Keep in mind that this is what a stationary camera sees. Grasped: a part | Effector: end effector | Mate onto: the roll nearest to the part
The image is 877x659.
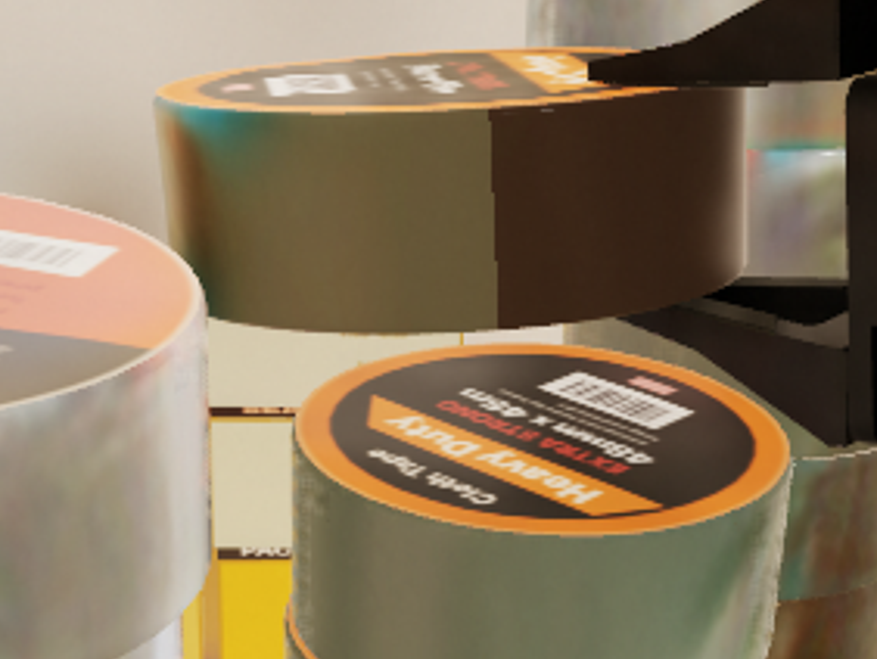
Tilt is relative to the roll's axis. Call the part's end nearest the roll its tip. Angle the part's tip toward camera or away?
away
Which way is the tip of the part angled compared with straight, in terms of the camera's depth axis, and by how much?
Toward the camera, 8°
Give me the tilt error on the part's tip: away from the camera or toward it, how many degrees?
Toward the camera, 8°
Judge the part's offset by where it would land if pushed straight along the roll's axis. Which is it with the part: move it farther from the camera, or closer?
Move it farther from the camera, 17 mm.
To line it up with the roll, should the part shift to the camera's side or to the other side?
the other side
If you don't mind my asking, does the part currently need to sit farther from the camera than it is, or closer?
farther
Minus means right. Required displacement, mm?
-21 mm
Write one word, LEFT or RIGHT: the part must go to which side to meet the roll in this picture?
RIGHT
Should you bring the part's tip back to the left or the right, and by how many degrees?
The left, 6°
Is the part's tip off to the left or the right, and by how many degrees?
The right, 6°
